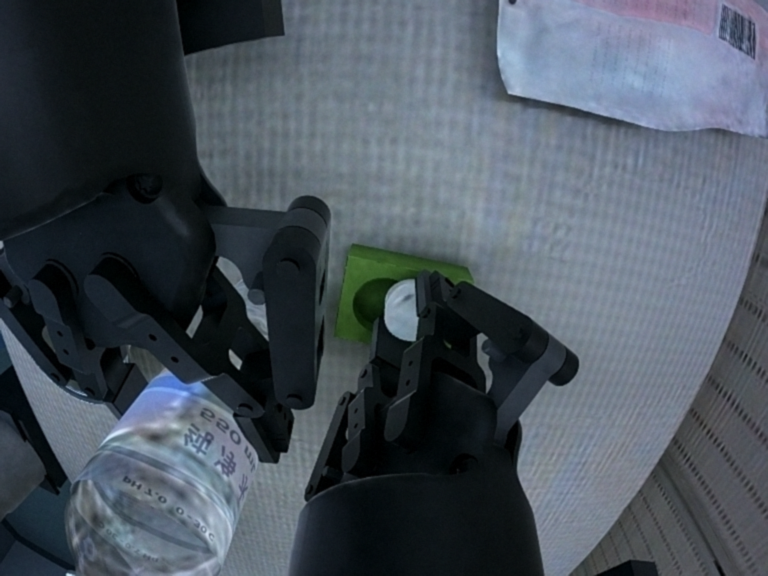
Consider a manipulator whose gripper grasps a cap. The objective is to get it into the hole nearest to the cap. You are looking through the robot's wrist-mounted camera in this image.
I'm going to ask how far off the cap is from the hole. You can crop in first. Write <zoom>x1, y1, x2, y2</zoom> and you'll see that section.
<zoom>310, 210, 520, 420</zoom>
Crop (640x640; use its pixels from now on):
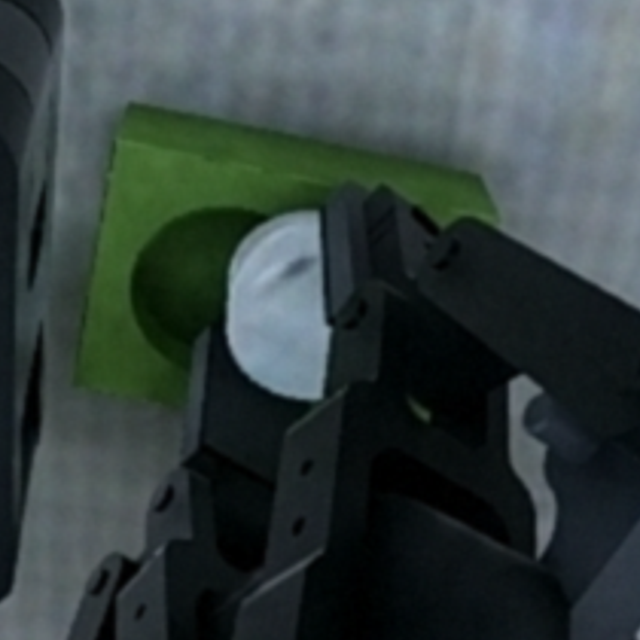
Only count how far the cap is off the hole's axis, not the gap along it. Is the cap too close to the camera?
Yes.
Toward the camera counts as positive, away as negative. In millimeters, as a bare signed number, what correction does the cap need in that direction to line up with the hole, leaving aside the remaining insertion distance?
-4
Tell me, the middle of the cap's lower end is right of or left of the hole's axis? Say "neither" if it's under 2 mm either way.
right
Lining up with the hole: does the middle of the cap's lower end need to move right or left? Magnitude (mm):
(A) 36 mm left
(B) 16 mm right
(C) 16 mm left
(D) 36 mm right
C
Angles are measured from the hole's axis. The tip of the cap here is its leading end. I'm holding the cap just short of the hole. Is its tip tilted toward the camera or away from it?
Toward the camera.
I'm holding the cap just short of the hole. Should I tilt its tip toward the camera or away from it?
Away from the camera.
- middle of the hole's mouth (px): (225, 295)
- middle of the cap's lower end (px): (312, 282)
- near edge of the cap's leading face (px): (314, 209)
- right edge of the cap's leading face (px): (396, 283)
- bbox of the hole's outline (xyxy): [129, 206, 321, 379]
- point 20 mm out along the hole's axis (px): (221, 346)
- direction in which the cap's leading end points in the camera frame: [0.04, -0.52, 0.85]
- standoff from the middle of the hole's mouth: 3 mm
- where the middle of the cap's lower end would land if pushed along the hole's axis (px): (312, 275)
